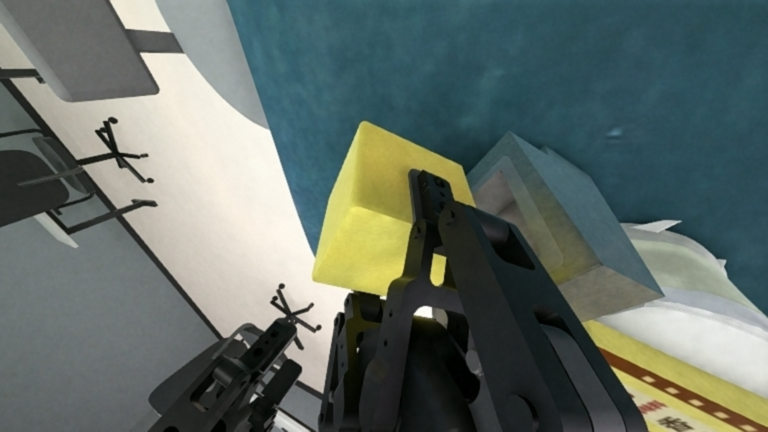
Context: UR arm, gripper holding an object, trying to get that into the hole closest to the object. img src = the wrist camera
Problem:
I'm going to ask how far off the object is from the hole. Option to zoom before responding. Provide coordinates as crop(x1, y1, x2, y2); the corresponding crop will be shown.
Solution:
crop(310, 72, 670, 432)
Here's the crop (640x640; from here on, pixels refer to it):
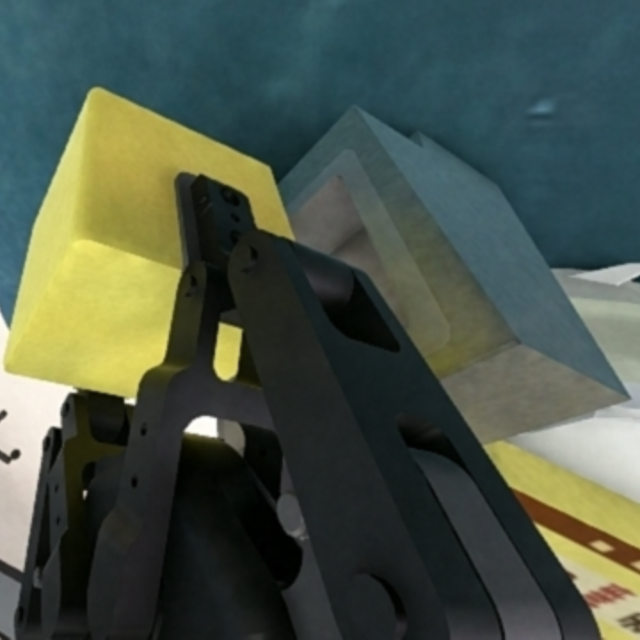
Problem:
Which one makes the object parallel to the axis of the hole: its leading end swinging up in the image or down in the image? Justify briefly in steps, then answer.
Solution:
Leading end at (228, 288)
50 mm back along its center line: (111, 246)
If it were straight, that would be at (112, 238)
The difference has a component of 7.7 px down in the image
At about 2.86 px/mm, that's 7.7 / 2.86 = 2.7 mm
Its tail end leans asin(2.7 / 50) = 3° that way, so its leading end points up in the image
=> Down
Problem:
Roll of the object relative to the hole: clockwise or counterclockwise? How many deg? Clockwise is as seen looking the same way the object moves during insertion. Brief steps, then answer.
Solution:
Across its leading end, its midline runs from (178, 333) to (295, 228)
Matched to the hole, that would run from (178, 334) to (295, 227)
So it's rolled about 1° clockwise
=> Clockwise, 1 degree
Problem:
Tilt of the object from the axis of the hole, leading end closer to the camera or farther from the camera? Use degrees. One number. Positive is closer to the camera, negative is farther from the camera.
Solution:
-4
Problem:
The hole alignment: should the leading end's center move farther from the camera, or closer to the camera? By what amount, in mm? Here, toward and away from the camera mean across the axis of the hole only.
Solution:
Closer, 8.3 mm
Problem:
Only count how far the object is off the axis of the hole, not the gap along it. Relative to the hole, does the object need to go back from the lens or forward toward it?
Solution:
Forward toward the lens, 8.3 mm.
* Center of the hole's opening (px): (288, 297)
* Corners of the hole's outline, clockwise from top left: (222, 282), (338, 171), (417, 327), (238, 426)
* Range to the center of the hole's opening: 16.8 cm
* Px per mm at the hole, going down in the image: 2.6
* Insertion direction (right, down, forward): [0.89, 0.38, 0.27]
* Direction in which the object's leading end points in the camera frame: [0.89, 0.31, 0.34]
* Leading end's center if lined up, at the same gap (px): (245, 278)
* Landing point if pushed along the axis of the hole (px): (270, 306)
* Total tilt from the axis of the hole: 5 degrees
